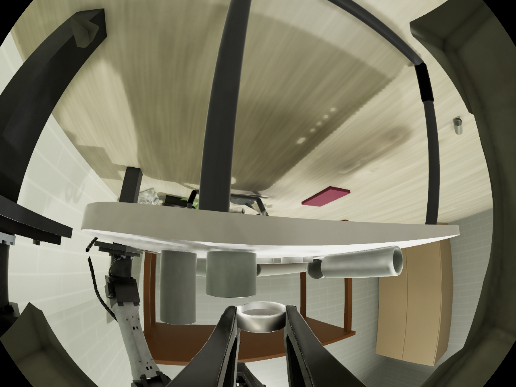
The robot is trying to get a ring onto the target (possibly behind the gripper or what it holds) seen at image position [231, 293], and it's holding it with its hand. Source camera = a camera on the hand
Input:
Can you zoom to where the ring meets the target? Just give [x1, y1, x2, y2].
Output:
[160, 207, 340, 387]
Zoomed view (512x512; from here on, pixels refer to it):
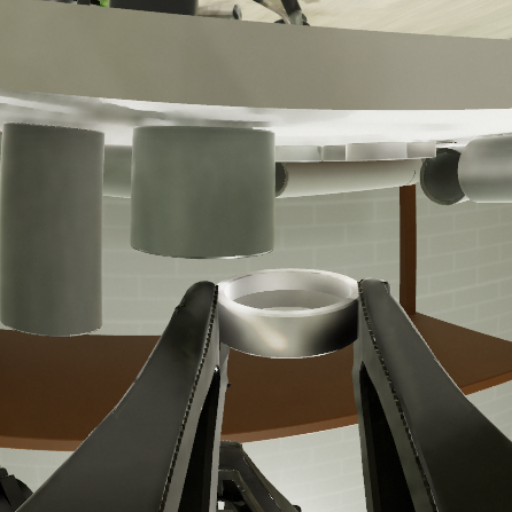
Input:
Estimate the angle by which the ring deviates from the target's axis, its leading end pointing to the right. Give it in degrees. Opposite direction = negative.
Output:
-1.0
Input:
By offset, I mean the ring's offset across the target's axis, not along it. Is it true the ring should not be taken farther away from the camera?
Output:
No
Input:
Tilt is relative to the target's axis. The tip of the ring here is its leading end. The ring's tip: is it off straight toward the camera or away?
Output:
Toward, by 6.3°.
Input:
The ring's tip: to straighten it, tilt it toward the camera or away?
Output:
Away, by 6.3°.
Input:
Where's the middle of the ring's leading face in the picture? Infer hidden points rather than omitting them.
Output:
(288, 288)
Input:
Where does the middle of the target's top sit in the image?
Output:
(202, 247)
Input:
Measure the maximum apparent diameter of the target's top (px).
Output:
145
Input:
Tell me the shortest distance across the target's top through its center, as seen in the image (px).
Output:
21
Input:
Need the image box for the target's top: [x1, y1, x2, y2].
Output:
[129, 237, 274, 259]
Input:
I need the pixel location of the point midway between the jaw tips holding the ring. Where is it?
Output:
(287, 303)
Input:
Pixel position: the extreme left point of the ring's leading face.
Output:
(212, 289)
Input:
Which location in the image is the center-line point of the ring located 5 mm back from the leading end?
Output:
(288, 314)
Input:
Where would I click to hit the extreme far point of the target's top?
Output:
(206, 238)
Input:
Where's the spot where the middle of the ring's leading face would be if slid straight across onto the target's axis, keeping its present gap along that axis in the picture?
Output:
(202, 282)
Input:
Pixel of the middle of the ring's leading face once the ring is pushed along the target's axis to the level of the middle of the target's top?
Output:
(288, 252)
